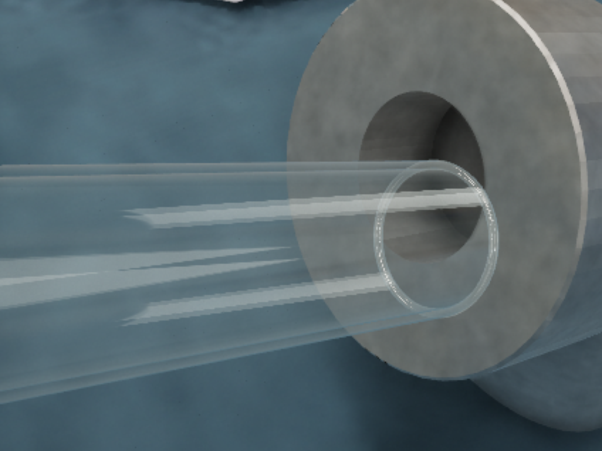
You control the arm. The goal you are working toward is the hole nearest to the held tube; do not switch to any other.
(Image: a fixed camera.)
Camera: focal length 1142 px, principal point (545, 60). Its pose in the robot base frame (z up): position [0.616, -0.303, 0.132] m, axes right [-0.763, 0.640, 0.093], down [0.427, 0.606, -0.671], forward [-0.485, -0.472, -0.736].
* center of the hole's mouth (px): (418, 177)
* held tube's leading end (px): (437, 238)
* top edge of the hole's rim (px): (406, 92)
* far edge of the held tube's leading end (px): (378, 246)
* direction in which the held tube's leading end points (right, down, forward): [0.55, 0.07, 0.84]
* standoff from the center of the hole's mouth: 3.6 mm
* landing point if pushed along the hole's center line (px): (455, 234)
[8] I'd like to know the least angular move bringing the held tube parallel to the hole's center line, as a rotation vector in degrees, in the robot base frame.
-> [0, 6, 0]
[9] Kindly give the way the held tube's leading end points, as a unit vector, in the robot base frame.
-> [-0.79, -0.01, -0.61]
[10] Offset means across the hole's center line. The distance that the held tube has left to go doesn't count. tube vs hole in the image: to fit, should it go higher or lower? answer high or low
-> high
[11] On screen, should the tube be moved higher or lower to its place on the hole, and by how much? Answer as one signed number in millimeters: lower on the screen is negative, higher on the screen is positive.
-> +8.3 mm
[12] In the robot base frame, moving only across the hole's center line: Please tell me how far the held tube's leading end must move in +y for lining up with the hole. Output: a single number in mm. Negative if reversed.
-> -9.6
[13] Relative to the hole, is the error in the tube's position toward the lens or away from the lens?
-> Toward the lens
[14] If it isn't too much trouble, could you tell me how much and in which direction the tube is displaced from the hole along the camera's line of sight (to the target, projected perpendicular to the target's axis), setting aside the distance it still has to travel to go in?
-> 5.1 mm toward the camera
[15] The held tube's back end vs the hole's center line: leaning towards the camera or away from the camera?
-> towards
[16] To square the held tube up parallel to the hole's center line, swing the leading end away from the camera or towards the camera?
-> towards
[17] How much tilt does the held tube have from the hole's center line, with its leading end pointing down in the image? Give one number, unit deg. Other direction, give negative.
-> +3
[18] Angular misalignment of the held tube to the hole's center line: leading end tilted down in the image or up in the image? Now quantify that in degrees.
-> down, 3°
